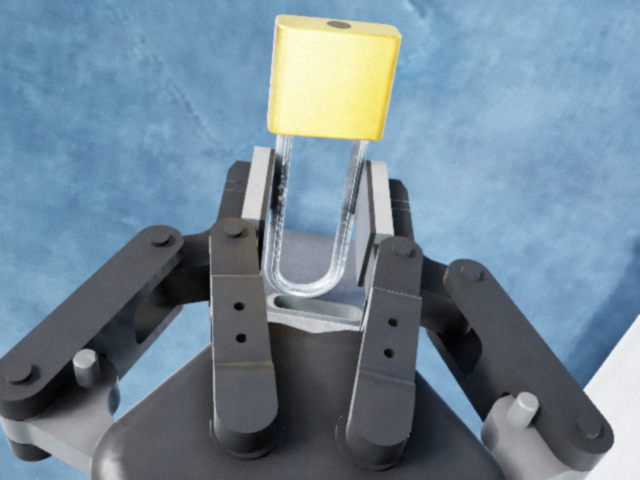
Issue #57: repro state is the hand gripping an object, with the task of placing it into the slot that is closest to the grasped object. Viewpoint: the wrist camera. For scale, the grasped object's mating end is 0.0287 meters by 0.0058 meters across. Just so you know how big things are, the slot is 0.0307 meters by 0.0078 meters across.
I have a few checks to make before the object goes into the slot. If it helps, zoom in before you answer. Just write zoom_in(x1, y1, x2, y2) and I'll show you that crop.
zoom_in(120, 0, 460, 340)
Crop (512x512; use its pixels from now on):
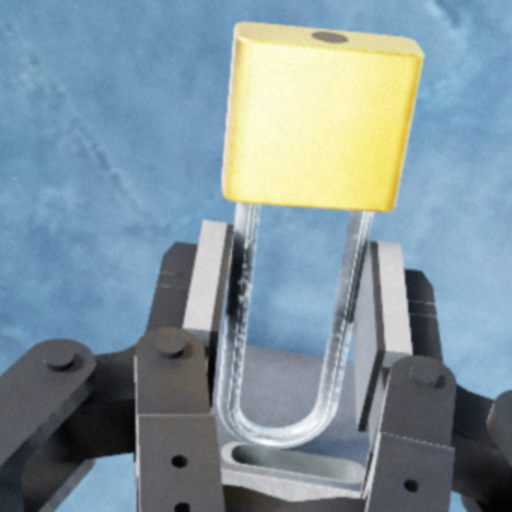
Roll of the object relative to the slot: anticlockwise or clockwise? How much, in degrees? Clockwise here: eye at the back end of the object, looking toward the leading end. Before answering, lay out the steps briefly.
Across its leading end, its midline runs from (246, 446) to (296, 447)
Matched to the slot, that would run from (246, 442) to (296, 450)
So it's rolled about 11° anticlockwise
Final answer: Anticlockwise, 11°
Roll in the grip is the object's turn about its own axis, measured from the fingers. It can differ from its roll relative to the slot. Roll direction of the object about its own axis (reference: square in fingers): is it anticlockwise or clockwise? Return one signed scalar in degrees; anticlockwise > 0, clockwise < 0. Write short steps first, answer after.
Across its leading end, its midline runs from (246, 446) to (296, 447)
Square in the fingers, that would run from (246, 444) to (296, 449)
So it's rolled about 6° anticlockwise
Final answer: 6
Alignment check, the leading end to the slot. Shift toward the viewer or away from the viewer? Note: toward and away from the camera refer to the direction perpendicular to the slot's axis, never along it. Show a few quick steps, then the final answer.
Leading end at (271, 446), slot at (293, 461)
Gap along the axis ≈ 2.1 mm
Pushed straight in, it lands at (270, 453)
Its miss has a component of 4.8 px away from the viewer
Scale that way ≈ 2.61 px/mm
Offset = 4.8 / 2.61 = 1.8 mm
Final answer: Toward
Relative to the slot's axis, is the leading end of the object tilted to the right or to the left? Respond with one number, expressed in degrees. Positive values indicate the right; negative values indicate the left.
1
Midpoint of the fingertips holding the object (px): (295, 284)
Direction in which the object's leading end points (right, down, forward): [-0.12, 0.83, 0.55]
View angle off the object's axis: 51°
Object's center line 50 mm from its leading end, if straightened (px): (298, 268)
